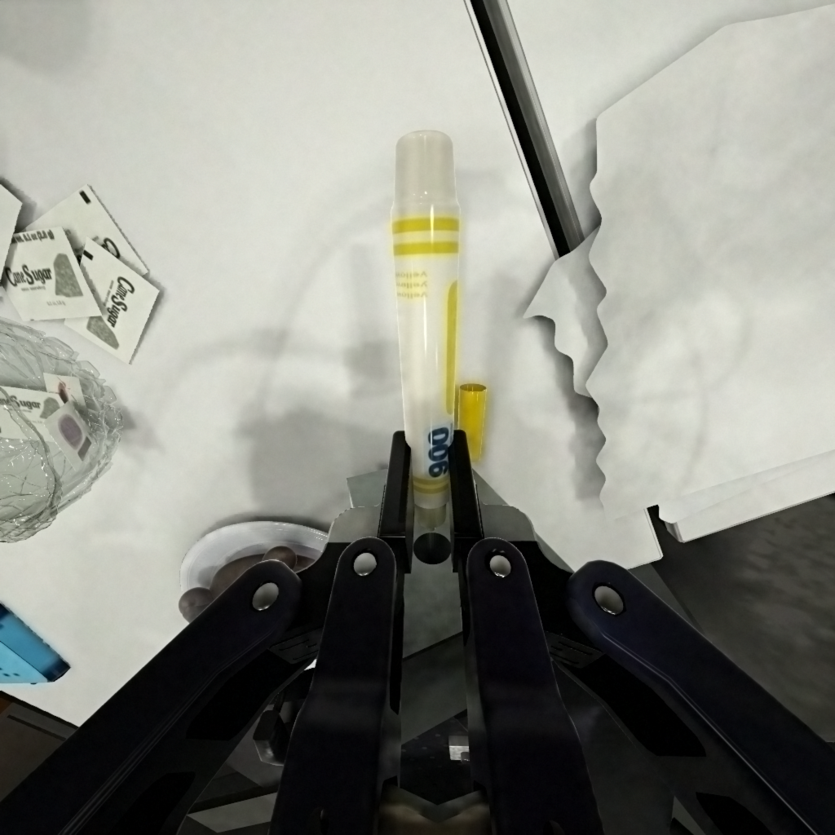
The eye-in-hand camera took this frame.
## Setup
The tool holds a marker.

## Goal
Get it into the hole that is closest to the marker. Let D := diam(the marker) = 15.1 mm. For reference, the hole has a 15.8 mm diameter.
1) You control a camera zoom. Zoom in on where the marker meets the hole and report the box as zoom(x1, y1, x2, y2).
zoom(280, 390, 500, 610)
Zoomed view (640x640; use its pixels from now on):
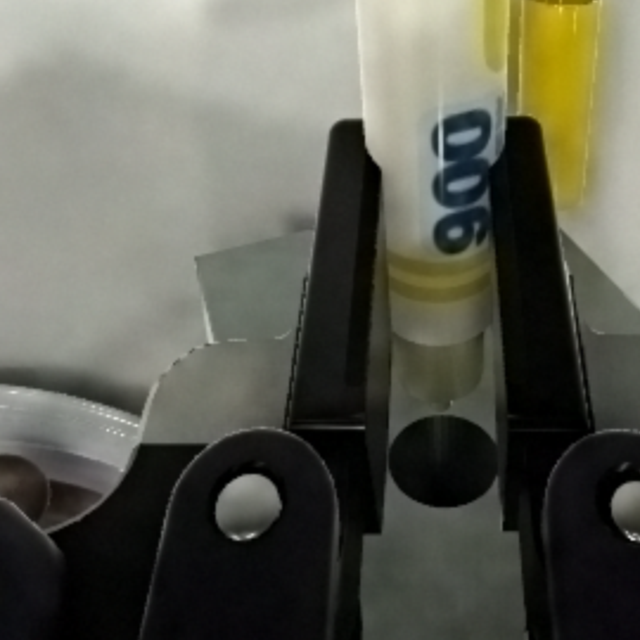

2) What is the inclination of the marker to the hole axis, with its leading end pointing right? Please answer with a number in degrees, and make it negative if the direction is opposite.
0

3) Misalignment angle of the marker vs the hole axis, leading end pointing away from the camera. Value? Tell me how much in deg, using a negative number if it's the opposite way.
5

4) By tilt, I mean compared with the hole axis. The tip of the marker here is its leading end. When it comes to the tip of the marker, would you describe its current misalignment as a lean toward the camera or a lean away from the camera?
Away

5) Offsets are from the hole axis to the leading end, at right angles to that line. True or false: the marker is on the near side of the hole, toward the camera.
True

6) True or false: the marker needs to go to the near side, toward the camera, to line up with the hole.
False

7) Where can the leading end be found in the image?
[439, 407]

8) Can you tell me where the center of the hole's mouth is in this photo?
[443, 458]

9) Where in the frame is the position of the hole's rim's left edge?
[388, 458]

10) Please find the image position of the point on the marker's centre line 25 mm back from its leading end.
[437, 263]

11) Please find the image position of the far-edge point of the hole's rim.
[442, 415]

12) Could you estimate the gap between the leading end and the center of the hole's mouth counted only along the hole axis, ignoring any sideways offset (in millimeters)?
12.1

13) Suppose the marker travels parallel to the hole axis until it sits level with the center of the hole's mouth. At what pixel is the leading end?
[441, 471]
